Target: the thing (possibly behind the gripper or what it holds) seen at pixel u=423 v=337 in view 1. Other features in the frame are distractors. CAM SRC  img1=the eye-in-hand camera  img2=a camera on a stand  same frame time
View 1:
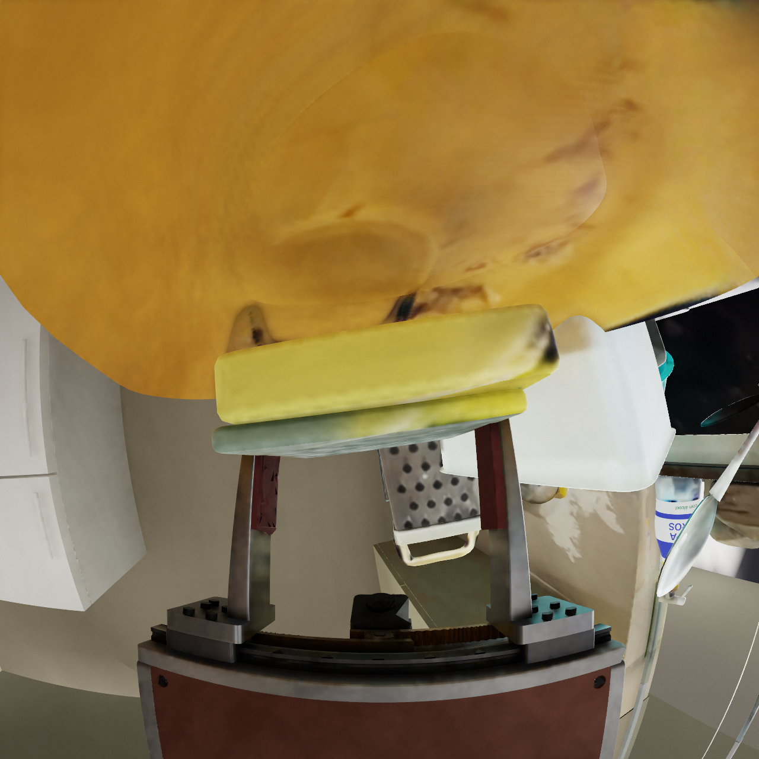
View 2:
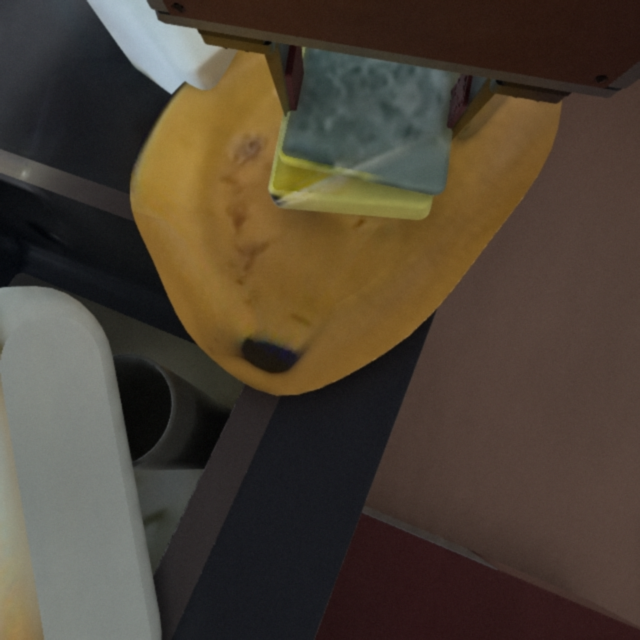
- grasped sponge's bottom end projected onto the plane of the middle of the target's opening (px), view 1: (377, 351)
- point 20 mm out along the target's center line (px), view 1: (432, 396)
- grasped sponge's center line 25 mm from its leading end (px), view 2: (365, 81)

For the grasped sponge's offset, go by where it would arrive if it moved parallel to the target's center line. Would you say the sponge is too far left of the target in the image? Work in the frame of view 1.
Yes
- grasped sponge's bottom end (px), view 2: (366, 113)
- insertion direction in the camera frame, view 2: [0.09, 0.32, 0.94]
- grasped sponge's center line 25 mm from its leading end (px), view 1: (392, 444)

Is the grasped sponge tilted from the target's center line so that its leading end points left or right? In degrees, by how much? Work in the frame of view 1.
left, 1°
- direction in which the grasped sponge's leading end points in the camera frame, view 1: [-0.15, -0.97, 0.20]
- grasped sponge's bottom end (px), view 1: (381, 377)

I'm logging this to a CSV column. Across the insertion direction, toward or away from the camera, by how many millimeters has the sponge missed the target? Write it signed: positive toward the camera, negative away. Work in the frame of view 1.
-15
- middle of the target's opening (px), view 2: (334, 147)

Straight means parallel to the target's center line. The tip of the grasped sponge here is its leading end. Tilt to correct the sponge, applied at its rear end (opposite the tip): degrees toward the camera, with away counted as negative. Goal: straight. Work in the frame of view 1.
-7°

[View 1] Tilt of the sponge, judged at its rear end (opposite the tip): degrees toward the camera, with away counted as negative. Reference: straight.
7°
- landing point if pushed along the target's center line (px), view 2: (366, 127)
